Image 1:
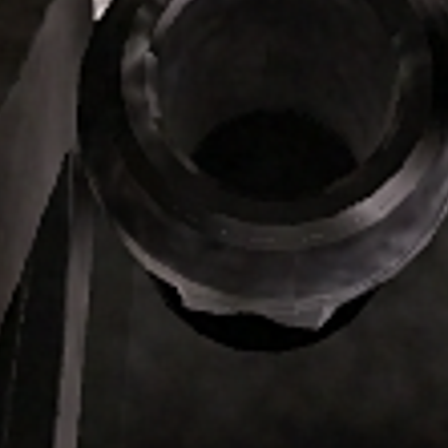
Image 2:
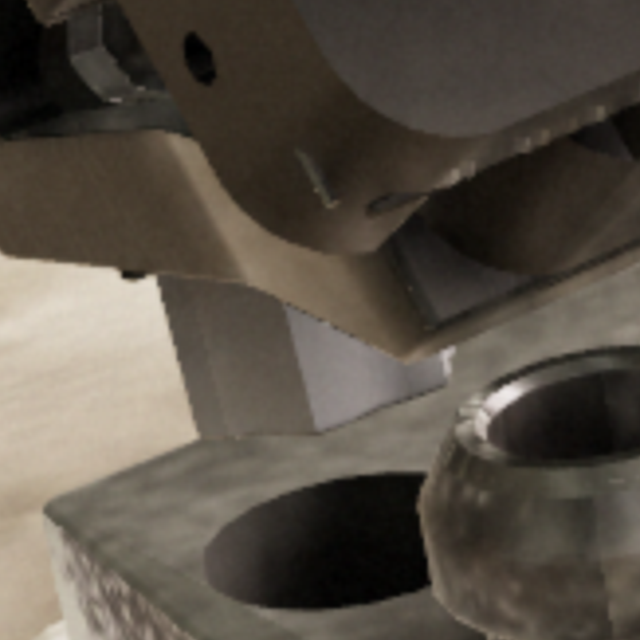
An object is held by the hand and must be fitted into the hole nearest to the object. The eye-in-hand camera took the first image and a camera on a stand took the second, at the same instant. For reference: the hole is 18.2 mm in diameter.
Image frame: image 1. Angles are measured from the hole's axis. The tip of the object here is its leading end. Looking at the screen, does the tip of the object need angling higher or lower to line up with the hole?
Higher
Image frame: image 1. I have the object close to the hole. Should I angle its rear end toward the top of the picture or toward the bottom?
Bottom
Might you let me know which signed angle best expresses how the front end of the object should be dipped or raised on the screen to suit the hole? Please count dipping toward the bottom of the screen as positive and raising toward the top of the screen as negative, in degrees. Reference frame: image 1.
-8°
